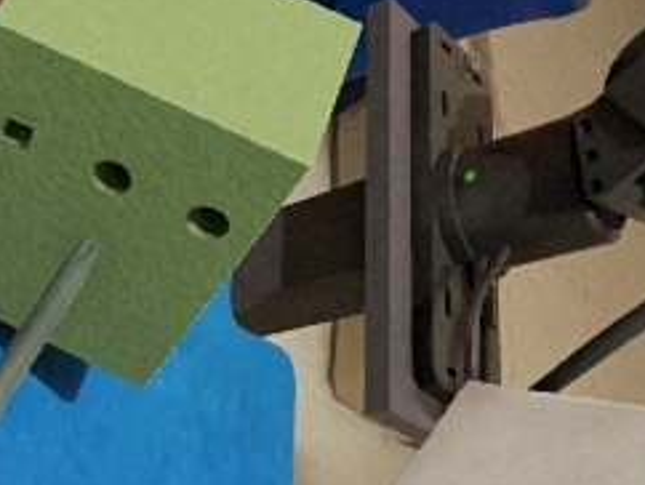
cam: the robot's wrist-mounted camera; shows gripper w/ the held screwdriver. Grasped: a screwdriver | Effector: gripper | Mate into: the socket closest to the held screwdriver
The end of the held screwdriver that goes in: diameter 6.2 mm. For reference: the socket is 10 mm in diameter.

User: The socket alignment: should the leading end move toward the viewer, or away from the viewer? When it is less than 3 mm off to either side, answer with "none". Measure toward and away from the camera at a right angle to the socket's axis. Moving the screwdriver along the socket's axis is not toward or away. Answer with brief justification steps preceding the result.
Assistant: Leading end at [95, 238], socket at [110, 177]
Gap along the axis ≈ 16.4 mm
Pushed straight in, it lands at [119, 189]
Its miss has a component of 7.2 px away from the viewer
Scale that way ≈ 3.19 px/mm
Offset = 7.2 / 3.19 = 2.3 mm
So: none
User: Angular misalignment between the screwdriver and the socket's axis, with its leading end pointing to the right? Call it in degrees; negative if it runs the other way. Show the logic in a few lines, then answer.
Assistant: Leading end at [95, 238]
30 mm back along its center line: [35, 330]
If it were straight, that would be at [47, 337]
The difference has a component of 13.4 px to the left
At about 4.79 px/mm, that's 13.4 / 4.79 = 2.8 mm
Its back end leans asin(2.8 / 30) = 5° that way, so its leading end points to the right
So: 5
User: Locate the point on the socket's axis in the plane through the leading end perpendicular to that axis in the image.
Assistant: [86, 226]
